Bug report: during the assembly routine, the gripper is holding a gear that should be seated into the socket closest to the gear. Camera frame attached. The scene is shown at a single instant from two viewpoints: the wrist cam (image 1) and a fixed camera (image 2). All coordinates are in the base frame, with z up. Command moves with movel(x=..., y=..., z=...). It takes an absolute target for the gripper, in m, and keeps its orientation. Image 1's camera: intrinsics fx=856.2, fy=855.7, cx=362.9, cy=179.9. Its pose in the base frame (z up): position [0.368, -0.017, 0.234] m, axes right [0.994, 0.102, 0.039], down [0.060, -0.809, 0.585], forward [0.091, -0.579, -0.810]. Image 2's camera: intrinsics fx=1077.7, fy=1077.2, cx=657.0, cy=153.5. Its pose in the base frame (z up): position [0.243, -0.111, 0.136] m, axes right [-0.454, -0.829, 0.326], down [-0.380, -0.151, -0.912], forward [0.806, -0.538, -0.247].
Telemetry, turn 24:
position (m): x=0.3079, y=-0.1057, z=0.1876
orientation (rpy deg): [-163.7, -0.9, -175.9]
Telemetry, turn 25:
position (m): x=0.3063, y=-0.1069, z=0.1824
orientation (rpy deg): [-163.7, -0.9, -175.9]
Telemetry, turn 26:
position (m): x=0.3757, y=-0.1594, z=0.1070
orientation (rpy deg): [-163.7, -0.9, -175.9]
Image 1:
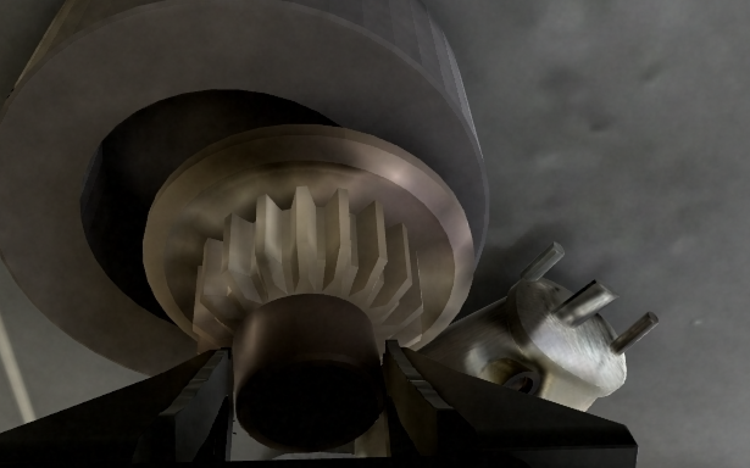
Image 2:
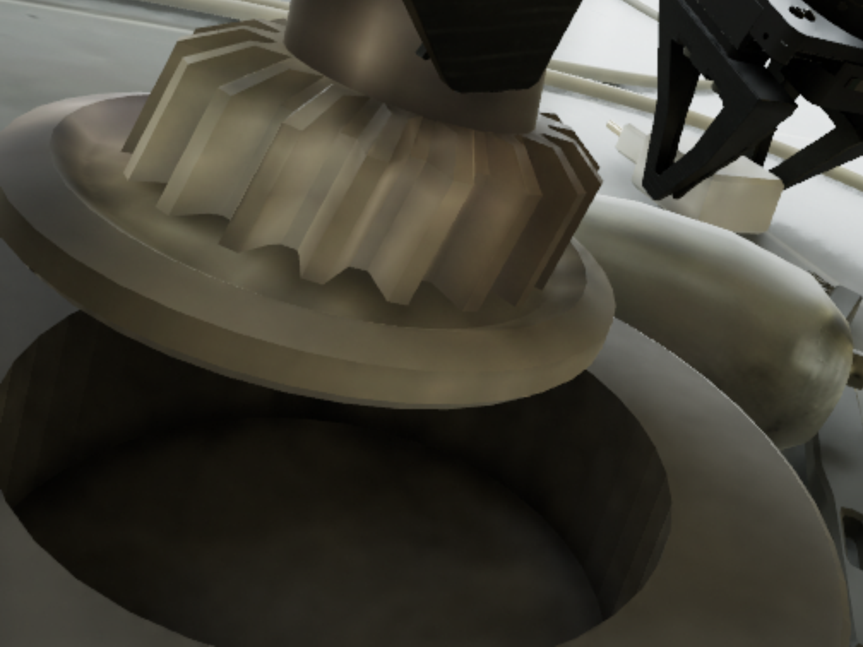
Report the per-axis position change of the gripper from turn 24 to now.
x=0.0678, y=-0.0537, z=-0.0806
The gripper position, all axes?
x=0.3757, y=-0.1594, z=0.1070
